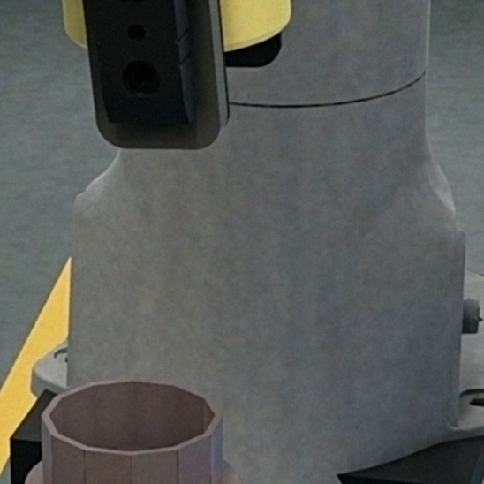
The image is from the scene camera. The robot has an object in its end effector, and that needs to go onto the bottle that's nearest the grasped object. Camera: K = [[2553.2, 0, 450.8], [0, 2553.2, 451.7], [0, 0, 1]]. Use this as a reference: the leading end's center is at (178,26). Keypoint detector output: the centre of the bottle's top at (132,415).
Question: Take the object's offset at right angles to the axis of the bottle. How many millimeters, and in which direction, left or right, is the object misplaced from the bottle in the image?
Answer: 9.0 mm, right
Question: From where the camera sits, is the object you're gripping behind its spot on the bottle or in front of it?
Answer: In front
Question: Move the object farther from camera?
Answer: Yes
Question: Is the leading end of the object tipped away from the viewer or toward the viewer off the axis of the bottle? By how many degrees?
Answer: 1° toward
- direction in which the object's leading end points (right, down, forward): [0.03, 0.90, 0.44]
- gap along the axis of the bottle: 77.8 mm
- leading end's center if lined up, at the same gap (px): (128,22)
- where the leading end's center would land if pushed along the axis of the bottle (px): (179,420)
